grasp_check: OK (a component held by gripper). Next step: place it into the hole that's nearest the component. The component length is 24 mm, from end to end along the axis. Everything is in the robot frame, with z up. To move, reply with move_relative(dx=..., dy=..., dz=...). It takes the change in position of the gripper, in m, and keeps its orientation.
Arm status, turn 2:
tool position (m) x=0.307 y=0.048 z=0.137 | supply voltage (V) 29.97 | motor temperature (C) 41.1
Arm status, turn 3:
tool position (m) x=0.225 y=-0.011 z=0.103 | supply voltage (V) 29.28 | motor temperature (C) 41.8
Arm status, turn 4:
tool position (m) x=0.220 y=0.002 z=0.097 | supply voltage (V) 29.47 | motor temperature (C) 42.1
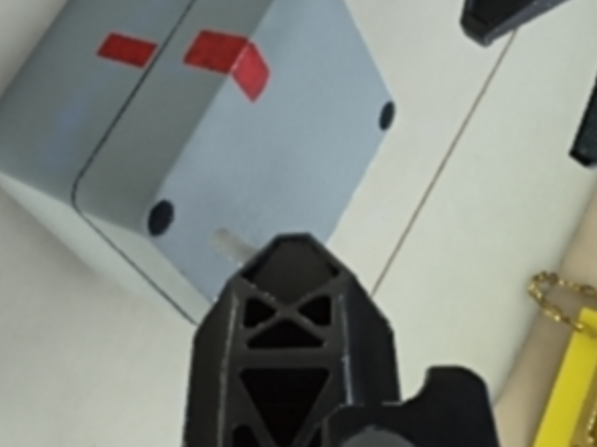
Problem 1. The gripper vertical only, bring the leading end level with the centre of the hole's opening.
move_relative(dx=0.000, dy=0.000, dz=-0.020)

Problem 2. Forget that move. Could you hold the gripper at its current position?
move_relative(dx=0.000, dy=0.000, dz=0.000)

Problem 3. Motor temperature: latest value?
42.1 C

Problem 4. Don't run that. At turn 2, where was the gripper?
x=0.307 y=0.048 z=0.137
